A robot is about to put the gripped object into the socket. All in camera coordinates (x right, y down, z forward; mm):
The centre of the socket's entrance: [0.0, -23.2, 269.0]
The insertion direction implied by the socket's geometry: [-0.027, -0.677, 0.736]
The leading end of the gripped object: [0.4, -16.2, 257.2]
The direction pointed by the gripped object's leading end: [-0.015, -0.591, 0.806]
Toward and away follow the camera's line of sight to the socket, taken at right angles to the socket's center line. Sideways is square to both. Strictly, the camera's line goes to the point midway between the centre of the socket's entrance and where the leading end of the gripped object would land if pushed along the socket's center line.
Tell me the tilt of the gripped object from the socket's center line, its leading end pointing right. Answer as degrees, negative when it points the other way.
0.4

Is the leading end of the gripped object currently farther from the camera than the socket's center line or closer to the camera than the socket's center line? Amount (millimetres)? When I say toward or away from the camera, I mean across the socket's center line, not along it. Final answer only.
Closer, 2.9 mm

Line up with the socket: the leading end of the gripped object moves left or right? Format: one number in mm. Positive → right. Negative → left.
-0.1

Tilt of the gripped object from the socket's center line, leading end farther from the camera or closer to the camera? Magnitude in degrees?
Farther, 6.4°
